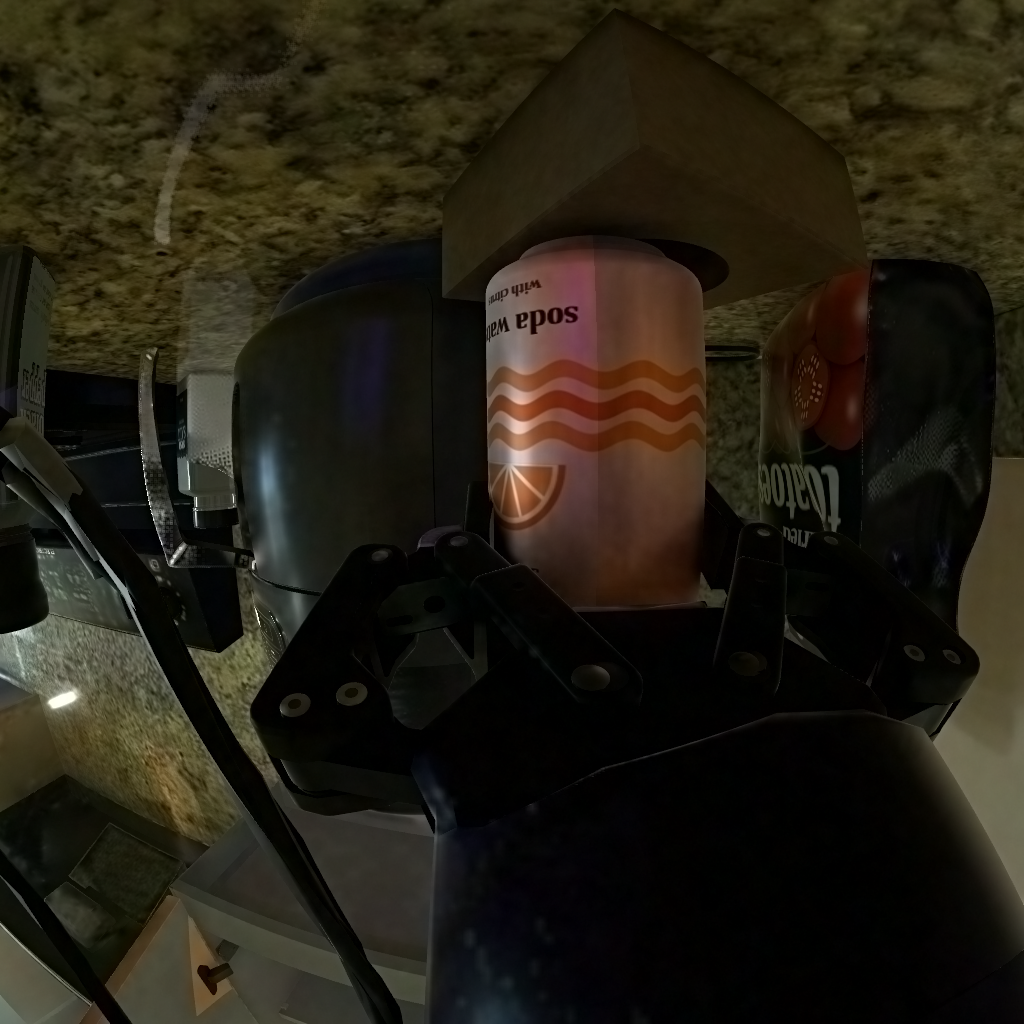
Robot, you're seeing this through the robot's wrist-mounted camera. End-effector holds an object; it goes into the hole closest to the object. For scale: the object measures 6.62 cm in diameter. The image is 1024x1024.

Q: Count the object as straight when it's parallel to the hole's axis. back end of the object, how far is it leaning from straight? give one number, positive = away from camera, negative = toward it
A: +3°

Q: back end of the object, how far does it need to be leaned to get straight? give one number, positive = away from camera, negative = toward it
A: -3°

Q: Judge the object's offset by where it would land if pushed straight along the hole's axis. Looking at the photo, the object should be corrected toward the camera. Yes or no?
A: No

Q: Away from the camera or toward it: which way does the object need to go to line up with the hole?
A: away

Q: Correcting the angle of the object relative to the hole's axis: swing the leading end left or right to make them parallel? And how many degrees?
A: 2° left

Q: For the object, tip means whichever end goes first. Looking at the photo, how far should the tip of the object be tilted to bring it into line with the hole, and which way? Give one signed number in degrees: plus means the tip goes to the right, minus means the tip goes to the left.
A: -2°
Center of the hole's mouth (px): x=635, y=276
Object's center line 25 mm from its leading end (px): x=595, y=337
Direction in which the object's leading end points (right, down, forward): [-0.01, -0.99, -0.15]
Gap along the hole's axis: 3.1 mm
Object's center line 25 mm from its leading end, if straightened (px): x=597, y=336
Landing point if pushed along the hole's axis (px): x=592, y=252
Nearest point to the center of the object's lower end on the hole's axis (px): x=636, y=284
